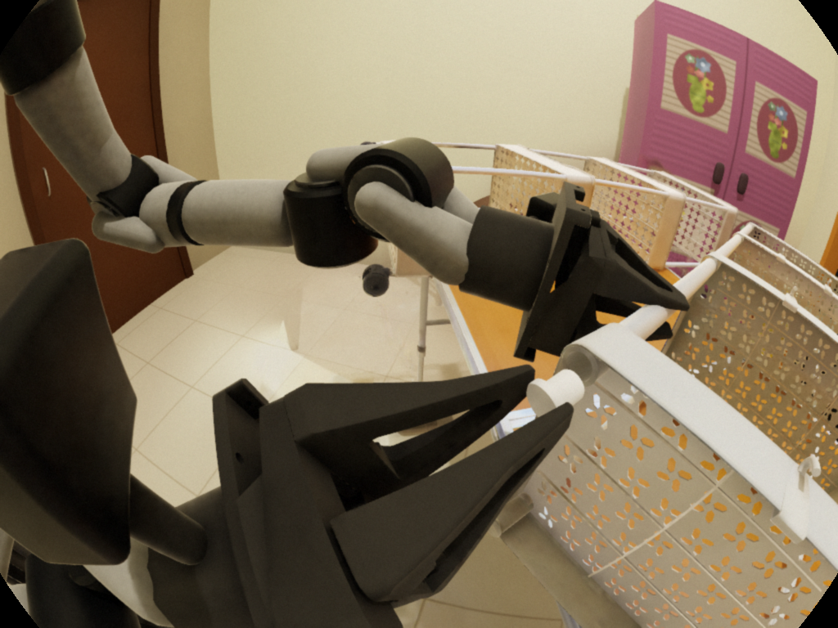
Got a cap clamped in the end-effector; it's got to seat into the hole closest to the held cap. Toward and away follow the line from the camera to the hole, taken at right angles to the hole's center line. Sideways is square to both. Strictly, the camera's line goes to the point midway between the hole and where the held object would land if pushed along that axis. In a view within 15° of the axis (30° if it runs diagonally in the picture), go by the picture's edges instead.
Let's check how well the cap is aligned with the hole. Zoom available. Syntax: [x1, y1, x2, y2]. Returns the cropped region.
[520, 300, 660, 440]
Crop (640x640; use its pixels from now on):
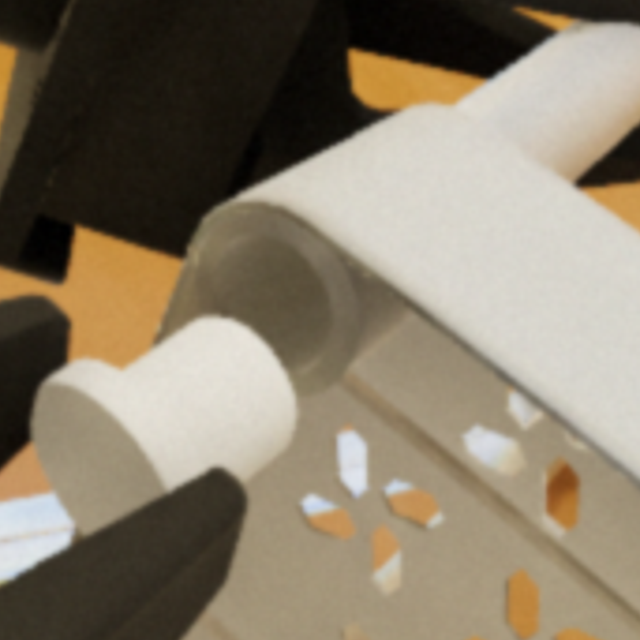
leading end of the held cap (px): (245, 380)
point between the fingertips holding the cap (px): (143, 430)
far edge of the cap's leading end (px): (211, 401)
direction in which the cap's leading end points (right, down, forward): [0.87, -0.42, 0.25]
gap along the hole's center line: 16.4 mm
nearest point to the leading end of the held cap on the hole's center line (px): (162, 377)
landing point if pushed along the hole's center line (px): (350, 304)
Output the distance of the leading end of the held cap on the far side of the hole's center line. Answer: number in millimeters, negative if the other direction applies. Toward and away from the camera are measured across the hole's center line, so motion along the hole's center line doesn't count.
-8.1
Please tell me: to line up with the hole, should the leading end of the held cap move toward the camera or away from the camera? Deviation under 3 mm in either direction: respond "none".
away
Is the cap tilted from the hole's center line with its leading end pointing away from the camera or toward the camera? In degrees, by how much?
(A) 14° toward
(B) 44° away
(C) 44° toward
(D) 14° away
A
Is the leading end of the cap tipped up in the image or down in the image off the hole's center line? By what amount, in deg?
up, 2°
